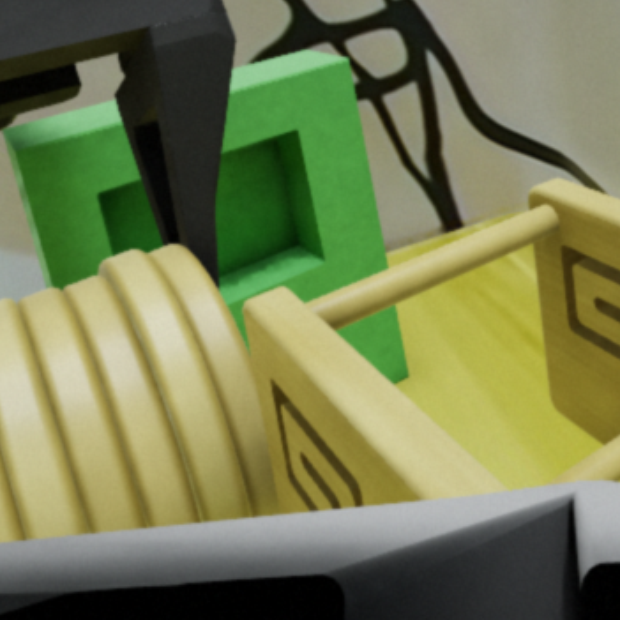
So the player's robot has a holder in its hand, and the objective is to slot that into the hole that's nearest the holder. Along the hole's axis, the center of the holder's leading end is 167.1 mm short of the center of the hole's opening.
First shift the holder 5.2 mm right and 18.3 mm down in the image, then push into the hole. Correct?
Yes. It's already straight, so go ahead.
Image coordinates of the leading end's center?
[431, 352]
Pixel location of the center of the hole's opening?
[220, 231]
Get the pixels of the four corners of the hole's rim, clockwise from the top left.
[96, 193], [297, 128], [325, 262], [135, 344]
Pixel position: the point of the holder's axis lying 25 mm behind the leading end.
[497, 403]
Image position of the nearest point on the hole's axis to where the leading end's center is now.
[451, 421]
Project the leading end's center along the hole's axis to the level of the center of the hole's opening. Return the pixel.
[206, 188]
